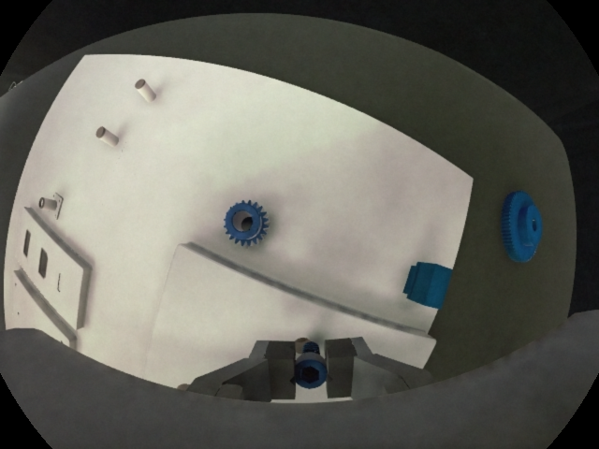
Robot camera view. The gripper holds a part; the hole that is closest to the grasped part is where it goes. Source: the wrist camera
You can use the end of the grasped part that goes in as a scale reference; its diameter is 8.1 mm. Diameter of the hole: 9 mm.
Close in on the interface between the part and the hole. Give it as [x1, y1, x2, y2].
[250, 310, 350, 410]
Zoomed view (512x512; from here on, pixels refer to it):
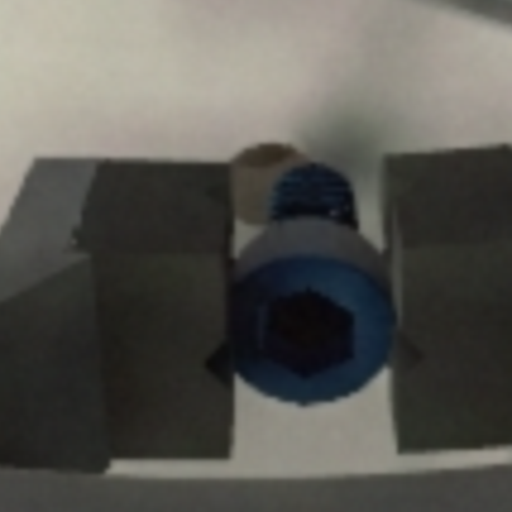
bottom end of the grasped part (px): [312, 200]
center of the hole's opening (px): [269, 186]
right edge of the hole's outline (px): [316, 175]
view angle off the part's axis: 21 degrees
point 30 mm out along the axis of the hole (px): [303, 354]
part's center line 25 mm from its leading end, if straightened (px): [352, 341]
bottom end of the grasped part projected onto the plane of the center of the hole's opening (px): [308, 185]
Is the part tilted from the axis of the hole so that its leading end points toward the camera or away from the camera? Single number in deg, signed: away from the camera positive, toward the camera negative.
+7
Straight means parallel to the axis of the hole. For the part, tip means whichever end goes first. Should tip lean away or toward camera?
toward
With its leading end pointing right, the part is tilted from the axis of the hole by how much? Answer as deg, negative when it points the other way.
+6
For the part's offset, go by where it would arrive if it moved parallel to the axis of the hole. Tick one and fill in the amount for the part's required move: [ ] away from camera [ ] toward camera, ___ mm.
Toward camera, 0.8 mm
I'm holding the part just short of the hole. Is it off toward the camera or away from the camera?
It's off away from the camera.
